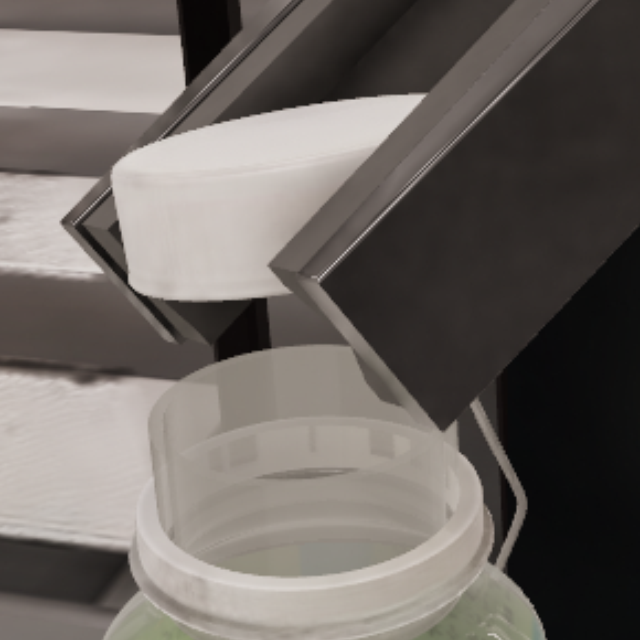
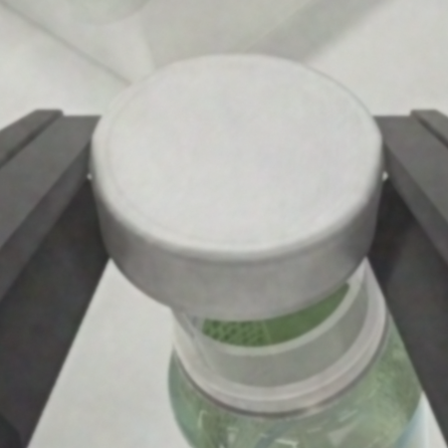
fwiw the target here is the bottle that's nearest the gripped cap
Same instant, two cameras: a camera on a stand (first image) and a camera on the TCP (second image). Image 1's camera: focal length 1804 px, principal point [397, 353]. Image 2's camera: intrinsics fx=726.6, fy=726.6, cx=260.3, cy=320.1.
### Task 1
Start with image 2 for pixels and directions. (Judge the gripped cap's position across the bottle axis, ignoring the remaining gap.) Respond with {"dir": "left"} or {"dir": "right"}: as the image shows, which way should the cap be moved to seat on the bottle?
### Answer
{"dir": "right"}

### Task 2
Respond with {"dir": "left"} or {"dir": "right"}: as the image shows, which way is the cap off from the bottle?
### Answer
{"dir": "left"}

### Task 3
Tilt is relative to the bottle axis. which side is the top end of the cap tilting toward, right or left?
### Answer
right

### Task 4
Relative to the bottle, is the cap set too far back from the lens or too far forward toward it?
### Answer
Too far forward toward the lens, 2.9 mm.

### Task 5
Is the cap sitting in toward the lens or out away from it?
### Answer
in
